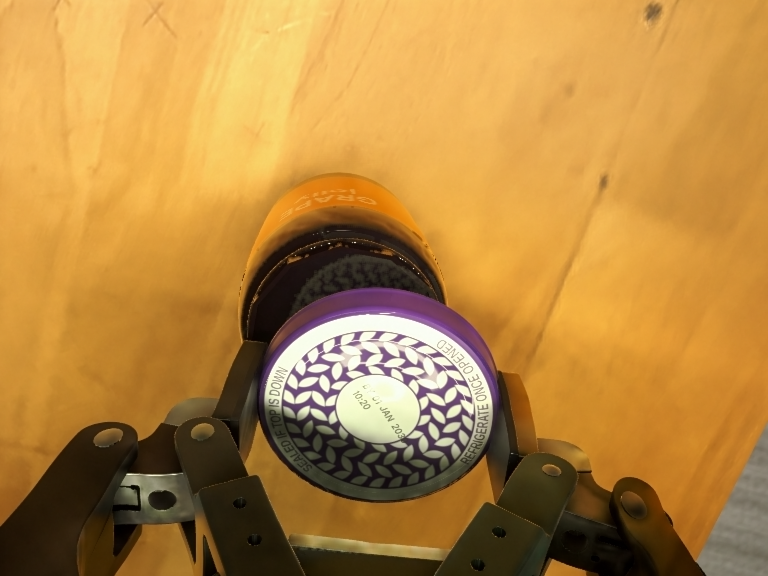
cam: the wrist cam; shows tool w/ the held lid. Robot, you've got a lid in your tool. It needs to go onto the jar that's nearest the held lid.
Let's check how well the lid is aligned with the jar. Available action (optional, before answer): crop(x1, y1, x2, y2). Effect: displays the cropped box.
crop(80, 106, 550, 576)
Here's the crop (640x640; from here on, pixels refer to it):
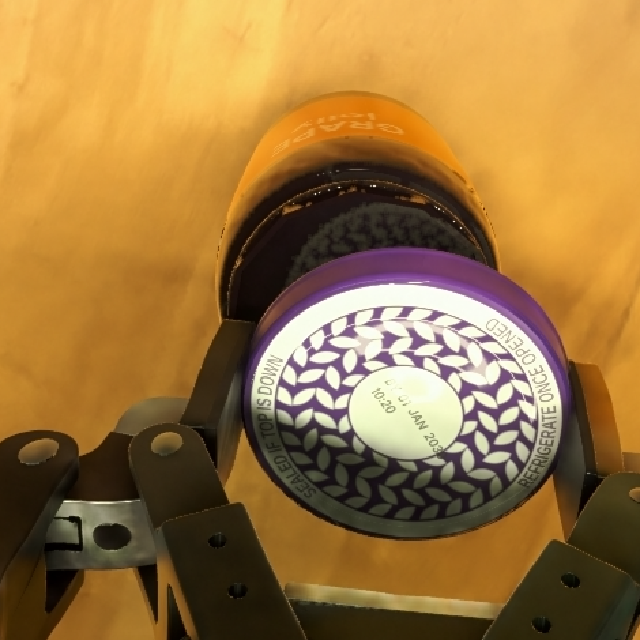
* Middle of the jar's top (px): [363, 324]
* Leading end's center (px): [407, 389]
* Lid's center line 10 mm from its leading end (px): [405, 419]
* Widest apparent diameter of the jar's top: 273 px
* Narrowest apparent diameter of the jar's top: 251 px
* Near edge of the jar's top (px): [344, 192]
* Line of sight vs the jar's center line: 21°
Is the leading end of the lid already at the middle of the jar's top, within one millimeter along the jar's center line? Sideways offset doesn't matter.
No
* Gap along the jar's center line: 15.9 mm
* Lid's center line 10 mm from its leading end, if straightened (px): [411, 410]
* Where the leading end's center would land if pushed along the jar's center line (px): [401, 358]
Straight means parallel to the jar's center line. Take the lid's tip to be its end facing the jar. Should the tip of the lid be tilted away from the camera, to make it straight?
Yes
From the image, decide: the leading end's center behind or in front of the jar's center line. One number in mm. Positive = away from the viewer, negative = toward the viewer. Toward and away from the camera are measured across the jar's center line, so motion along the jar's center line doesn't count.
9.3
